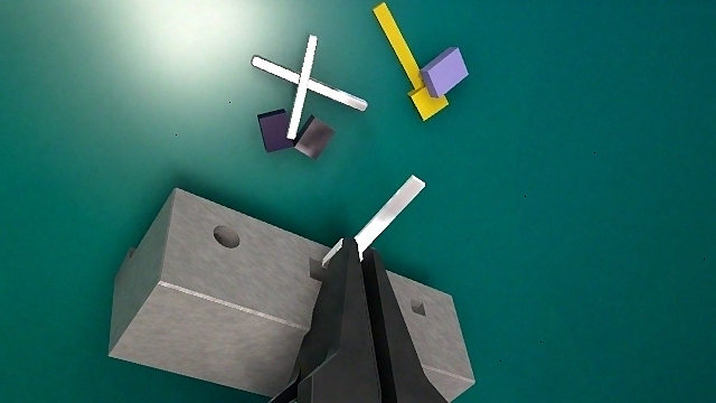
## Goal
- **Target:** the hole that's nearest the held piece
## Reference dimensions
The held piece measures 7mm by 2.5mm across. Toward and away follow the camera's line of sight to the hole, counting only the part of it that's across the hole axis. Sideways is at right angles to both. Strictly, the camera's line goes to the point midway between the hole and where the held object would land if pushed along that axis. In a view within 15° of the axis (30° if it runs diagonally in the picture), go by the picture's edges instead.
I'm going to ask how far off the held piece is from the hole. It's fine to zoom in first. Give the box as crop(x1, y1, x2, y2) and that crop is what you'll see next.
crop(300, 170, 440, 310)
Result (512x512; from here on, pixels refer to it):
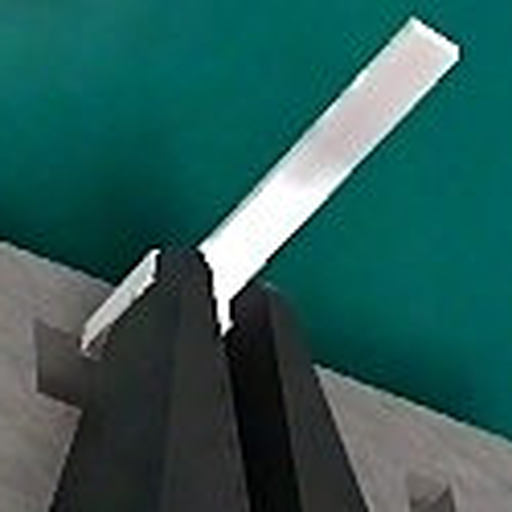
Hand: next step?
Twist the held piece 12.3° counterclockwise, as seen from its rear end. Then slide it straight in.
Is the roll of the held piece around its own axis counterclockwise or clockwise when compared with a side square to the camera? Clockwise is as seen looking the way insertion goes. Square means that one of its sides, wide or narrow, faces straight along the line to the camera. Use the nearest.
Counterclockwise
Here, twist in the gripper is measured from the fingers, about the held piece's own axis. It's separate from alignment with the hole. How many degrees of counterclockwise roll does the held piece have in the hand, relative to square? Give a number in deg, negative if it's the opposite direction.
-13.3
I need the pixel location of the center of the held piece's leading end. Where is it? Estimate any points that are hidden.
(134, 366)
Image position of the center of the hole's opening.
(110, 383)
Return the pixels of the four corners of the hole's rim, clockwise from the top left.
(33, 318), (178, 373), (187, 447), (37, 393)
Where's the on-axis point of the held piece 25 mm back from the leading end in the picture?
(400, 84)
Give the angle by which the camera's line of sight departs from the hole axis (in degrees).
52.7°
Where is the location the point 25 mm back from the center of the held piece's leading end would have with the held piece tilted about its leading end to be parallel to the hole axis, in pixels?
(396, 80)
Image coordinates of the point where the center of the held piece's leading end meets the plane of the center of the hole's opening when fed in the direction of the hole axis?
(116, 385)
